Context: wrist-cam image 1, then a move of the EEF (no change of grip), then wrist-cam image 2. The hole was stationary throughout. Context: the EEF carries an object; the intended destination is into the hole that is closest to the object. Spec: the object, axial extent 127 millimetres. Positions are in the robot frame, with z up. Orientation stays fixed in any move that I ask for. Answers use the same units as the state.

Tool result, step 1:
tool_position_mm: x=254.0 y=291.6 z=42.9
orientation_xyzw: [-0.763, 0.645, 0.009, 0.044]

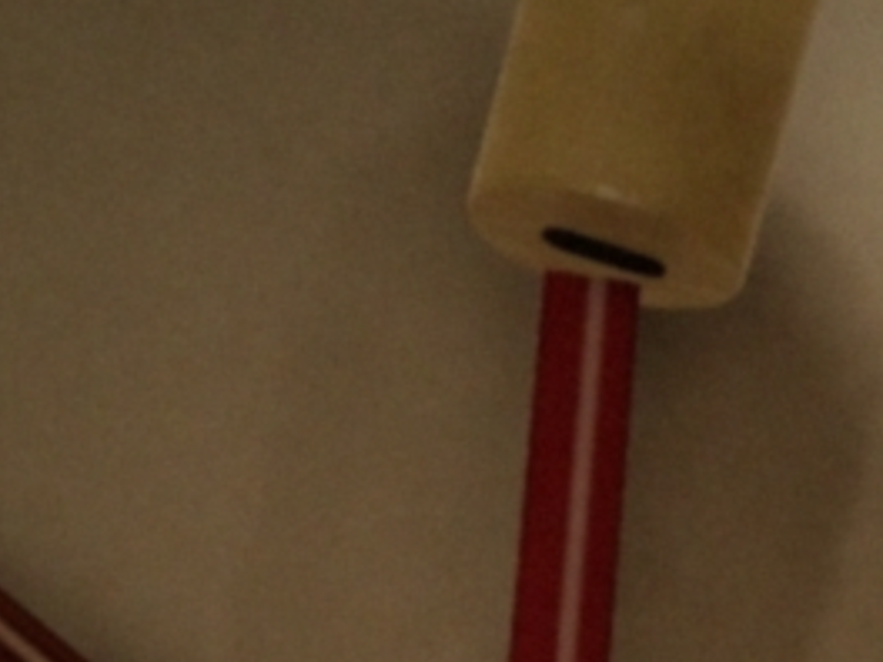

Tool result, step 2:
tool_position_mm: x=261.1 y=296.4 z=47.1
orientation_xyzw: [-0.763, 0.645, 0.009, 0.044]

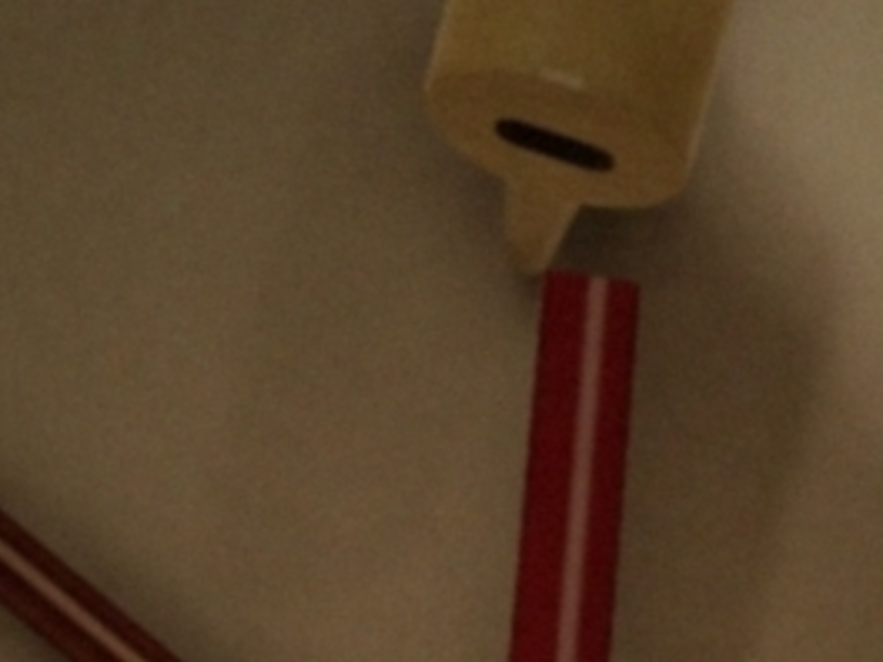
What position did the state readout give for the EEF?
x=261.1 y=296.4 z=47.1

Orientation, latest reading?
[-0.763, 0.645, 0.009, 0.044]

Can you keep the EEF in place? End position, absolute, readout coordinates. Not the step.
x=261.1 y=296.4 z=47.1

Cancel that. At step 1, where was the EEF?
x=254.0 y=291.6 z=42.9
